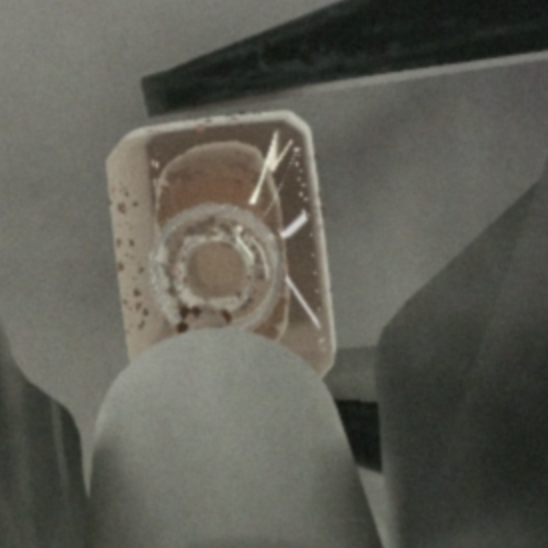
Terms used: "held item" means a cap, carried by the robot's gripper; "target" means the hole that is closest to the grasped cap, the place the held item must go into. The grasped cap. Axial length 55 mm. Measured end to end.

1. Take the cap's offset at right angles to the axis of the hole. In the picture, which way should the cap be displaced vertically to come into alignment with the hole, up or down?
Up
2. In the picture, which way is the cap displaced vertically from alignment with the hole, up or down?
Down
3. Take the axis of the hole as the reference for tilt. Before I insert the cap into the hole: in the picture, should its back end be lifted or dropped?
Lifted
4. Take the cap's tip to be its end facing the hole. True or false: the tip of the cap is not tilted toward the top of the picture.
False
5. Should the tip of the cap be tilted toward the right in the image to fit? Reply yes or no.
yes
